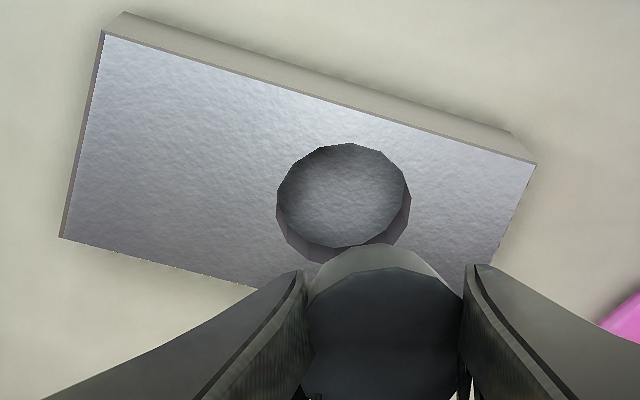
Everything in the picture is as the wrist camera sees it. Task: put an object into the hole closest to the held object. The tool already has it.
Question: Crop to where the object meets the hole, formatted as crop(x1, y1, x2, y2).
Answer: crop(210, 30, 580, 400)
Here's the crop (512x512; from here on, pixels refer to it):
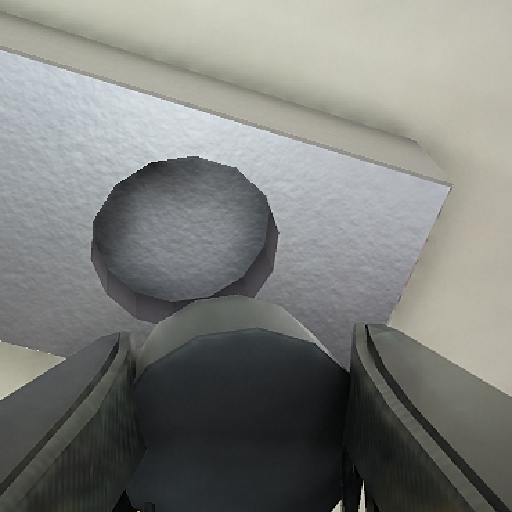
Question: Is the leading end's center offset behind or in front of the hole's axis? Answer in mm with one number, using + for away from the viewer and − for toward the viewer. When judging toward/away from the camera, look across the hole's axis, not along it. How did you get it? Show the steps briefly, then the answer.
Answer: Leading end at (226,376), hole at (184,245)
Gap along the axis ≈ 22.2 mm
Pushed straight in, it lands at (205,276)
Its miss has a component of 34.3 px away from the viewer
Scale that way ≈ 7.71 px/mm
Offset = 34.3 / 7.71 = 4.4 mm
=> +4.4
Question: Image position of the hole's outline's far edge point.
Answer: (200,327)
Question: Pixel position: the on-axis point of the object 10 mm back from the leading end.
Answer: (238,433)
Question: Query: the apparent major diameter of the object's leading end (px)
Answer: 191
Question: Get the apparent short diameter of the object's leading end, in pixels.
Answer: 164
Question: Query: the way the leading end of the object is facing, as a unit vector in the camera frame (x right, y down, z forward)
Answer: [-0.04, -0.38, 0.92]
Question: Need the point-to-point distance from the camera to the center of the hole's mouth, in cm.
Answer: 11.8 cm
